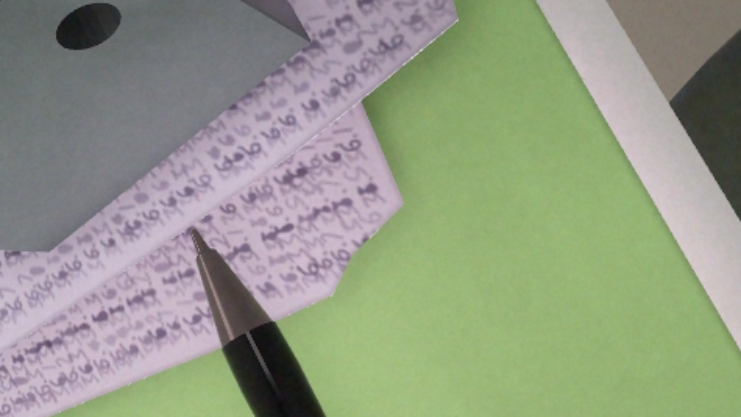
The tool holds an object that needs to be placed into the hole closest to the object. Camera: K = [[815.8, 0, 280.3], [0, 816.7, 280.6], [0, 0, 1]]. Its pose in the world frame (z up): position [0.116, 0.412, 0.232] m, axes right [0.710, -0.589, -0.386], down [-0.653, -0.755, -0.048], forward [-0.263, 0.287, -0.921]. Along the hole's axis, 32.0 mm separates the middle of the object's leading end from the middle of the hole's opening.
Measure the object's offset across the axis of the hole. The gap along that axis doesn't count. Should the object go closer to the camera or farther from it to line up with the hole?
Closer
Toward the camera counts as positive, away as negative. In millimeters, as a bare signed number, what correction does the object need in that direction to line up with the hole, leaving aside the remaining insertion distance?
2.1
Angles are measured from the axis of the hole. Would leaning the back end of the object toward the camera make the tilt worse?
No
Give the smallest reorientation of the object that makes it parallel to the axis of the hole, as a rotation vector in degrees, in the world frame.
[-3, 0, 0]
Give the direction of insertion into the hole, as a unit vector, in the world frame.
[0.18, 0.98, 0.00]
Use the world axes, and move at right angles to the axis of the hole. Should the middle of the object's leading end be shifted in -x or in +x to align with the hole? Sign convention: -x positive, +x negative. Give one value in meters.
-0.0006
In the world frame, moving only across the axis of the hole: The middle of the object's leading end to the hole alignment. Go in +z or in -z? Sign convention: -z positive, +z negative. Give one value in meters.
-0.0020
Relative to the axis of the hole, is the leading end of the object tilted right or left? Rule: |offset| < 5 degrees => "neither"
neither
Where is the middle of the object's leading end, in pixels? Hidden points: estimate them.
[191, 228]
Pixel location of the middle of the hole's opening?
[88, 27]
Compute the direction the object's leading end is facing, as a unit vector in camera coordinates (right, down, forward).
[-0.47, -0.86, 0.19]
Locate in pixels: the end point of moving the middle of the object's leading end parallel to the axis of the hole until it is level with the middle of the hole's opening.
[94, 34]
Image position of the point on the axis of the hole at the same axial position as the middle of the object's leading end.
[188, 224]
